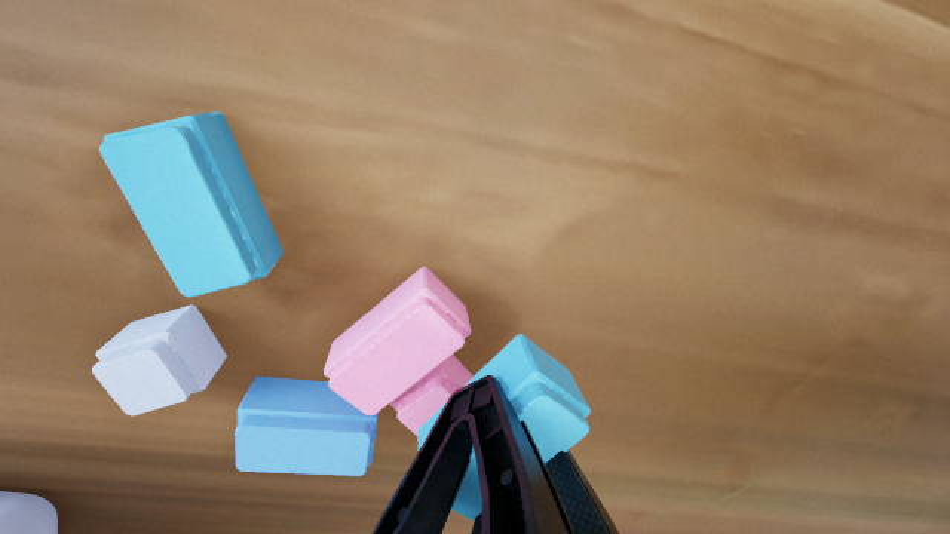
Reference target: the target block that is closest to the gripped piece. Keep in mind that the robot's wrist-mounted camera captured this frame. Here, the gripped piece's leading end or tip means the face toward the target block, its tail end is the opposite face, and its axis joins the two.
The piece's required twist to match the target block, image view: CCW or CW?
CW
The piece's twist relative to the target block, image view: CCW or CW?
CCW
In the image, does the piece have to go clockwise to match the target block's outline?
Yes.
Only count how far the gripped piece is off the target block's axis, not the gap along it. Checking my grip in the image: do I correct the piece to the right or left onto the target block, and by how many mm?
Left, 25.0 mm
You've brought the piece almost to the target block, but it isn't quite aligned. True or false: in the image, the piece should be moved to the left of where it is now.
True
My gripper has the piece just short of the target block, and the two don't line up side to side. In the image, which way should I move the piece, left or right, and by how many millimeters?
Left, 25.0 mm
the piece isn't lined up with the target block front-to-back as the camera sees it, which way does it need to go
forward, toward the camera
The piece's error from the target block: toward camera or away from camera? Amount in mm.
Away from camera, 8.9 mm.
